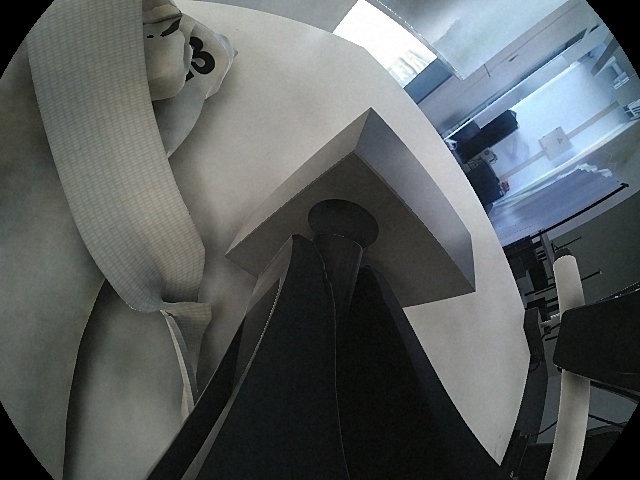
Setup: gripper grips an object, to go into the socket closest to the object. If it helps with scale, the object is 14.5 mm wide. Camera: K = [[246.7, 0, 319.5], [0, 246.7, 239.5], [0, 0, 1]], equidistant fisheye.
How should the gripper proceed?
Tilt the object's tail end 3° to the left and 11° toward the viewer, pivoting on its leading end. Move the object 4.9 mm toward the viewer. Then guide it straight in.
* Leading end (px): (337, 246)
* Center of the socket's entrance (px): (342, 226)
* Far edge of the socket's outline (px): (336, 247)
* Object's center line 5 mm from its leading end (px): (332, 263)
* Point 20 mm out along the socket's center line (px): (320, 293)
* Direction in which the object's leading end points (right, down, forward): [0.27, -0.87, 0.42]
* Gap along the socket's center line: 3.1 mm
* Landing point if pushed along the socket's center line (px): (339, 238)
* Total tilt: 12°
